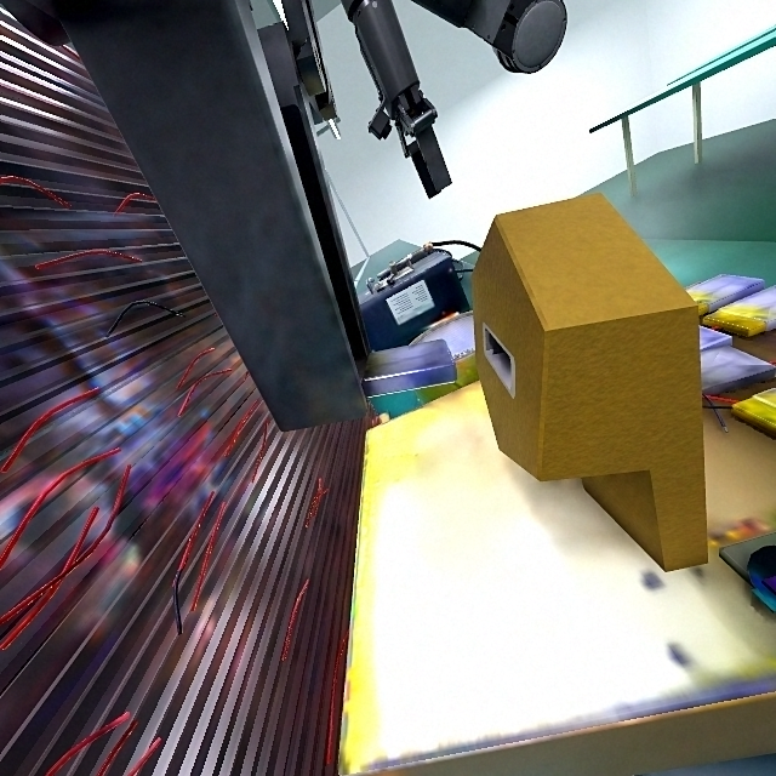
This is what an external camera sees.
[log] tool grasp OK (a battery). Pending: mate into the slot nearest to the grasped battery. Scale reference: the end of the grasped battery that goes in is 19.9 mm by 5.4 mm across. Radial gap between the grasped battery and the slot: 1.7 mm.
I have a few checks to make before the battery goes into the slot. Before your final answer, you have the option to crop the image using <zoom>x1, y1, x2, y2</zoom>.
<zoom>190, 140, 540, 490</zoom>
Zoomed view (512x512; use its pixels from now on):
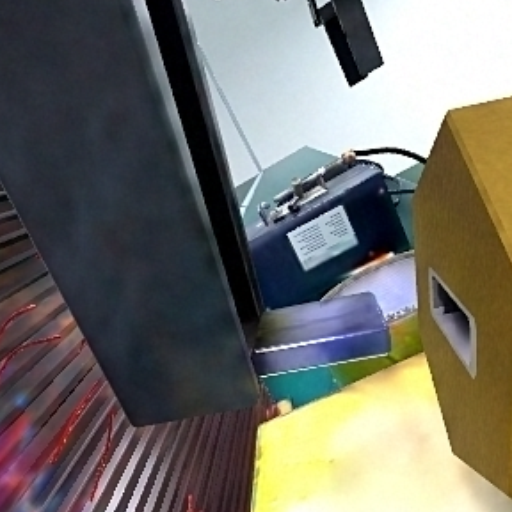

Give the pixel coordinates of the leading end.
x=382, y=319

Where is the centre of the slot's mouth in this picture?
x=449, y=316

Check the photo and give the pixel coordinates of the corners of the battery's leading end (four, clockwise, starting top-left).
x=373, y=289, x=390, y=325, x=393, y=355, x=376, y=314

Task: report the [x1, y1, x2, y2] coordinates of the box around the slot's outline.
[431, 273, 470, 369]

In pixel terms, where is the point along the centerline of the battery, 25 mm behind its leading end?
x=249, y=344

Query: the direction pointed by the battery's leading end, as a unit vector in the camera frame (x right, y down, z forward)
[0.98, -0.18, -0.13]

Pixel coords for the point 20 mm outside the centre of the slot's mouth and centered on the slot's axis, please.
x=338, y=334

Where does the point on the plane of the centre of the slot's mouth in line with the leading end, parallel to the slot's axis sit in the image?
x=448, y=308

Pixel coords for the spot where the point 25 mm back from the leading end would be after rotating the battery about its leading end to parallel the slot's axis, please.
x=248, y=340

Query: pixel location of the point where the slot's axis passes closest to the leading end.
x=383, y=326

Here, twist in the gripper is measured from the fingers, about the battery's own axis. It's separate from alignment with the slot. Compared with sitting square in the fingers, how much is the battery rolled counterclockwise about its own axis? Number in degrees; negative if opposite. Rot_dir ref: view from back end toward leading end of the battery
2

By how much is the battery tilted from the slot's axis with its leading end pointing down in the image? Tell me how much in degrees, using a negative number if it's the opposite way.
-1

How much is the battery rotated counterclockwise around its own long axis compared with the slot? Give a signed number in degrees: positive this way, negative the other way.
2

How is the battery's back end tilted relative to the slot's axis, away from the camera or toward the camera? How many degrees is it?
0 deg

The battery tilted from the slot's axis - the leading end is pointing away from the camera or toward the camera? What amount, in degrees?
0 deg
